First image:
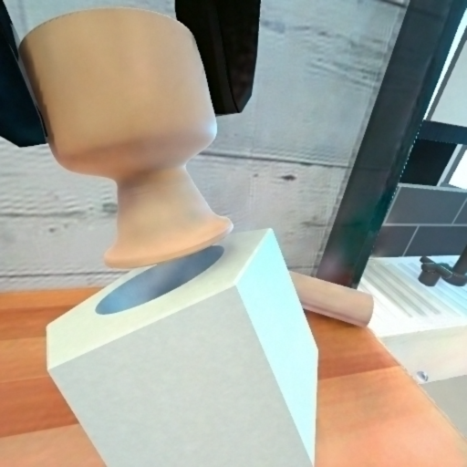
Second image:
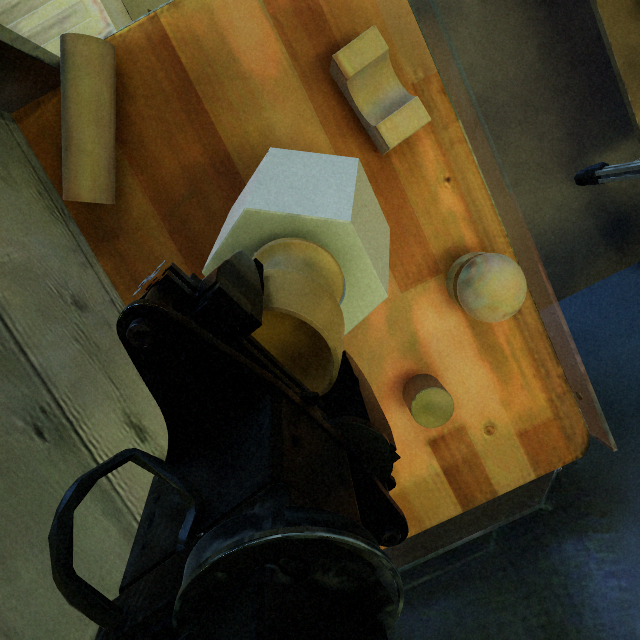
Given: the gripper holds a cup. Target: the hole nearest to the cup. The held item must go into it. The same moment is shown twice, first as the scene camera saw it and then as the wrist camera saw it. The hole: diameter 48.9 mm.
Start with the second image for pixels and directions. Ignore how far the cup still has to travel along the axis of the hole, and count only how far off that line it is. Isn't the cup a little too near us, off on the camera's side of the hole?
Yes
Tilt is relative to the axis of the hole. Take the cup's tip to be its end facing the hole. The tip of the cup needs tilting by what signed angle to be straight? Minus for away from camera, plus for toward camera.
+10°
